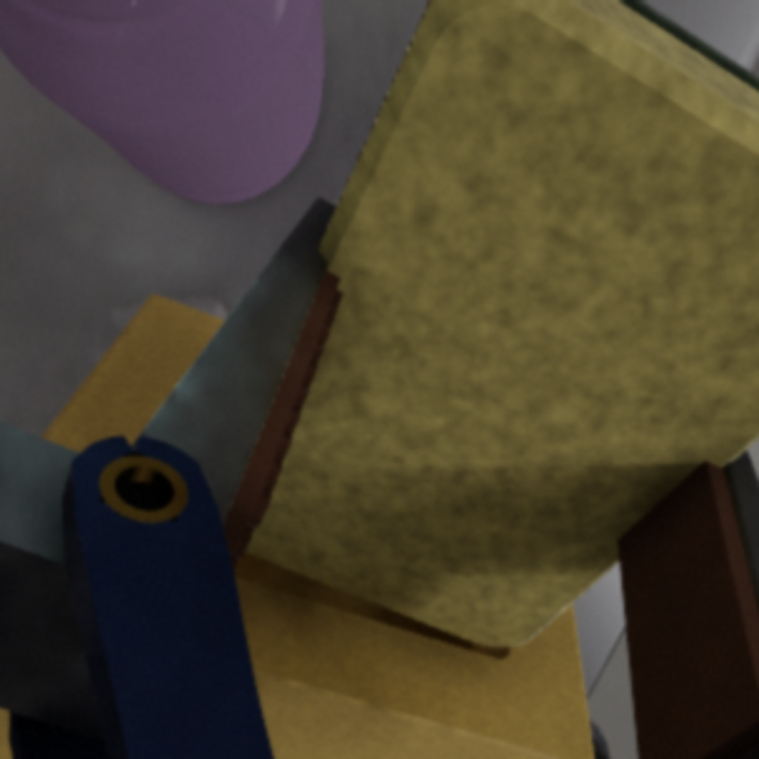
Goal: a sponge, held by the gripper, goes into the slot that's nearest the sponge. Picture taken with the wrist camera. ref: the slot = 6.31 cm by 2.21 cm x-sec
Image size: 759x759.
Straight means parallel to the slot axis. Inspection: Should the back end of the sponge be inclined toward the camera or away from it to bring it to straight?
The back end should be inclined 9° away from the camera.
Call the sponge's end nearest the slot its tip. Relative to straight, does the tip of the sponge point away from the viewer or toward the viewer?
away
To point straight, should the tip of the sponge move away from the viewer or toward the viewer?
toward
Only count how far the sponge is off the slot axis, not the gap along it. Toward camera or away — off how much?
6.5 mm toward the camera.
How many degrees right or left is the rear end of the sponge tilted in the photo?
7° right.
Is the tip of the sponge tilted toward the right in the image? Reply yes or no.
no
